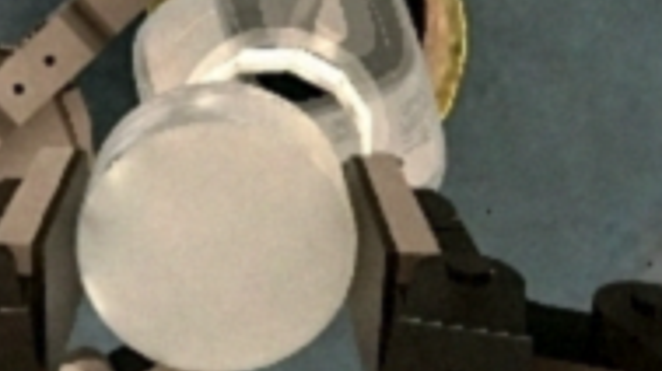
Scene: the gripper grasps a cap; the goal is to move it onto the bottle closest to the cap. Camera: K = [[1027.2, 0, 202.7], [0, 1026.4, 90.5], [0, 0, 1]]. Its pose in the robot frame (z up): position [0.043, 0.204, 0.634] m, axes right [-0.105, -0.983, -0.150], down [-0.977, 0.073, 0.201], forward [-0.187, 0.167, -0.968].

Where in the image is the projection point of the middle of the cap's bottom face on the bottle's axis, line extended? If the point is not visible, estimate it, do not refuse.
[262, 182]
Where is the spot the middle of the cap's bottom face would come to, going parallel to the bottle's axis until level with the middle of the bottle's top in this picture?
[226, 182]
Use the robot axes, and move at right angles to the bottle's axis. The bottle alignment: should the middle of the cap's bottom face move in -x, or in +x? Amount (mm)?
3.1 mm +x
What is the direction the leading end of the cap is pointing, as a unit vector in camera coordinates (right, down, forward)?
[0.03, -0.28, 0.96]
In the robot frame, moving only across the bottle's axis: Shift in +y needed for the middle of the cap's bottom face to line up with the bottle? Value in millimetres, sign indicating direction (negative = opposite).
-7.4
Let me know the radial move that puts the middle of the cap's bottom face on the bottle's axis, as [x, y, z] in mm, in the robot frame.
[3.1, -7.4, 0.0]
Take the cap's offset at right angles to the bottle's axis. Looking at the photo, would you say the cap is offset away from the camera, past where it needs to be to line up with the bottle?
Yes
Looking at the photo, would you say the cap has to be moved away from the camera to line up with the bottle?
No
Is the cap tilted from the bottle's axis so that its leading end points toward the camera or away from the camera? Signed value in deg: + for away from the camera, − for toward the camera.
-2.0
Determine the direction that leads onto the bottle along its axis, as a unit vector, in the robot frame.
[0.00, 0.00, -1.00]
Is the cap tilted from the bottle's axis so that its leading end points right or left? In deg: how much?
7.9 degrees left
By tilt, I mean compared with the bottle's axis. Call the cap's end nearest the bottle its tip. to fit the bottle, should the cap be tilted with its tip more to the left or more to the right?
right
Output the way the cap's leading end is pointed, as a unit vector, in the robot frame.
[0.09, 0.11, -0.99]
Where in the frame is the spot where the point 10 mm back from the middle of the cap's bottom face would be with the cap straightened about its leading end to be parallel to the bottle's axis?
[208, 224]
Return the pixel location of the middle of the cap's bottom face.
[217, 204]
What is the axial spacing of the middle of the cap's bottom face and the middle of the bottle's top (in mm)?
11.9
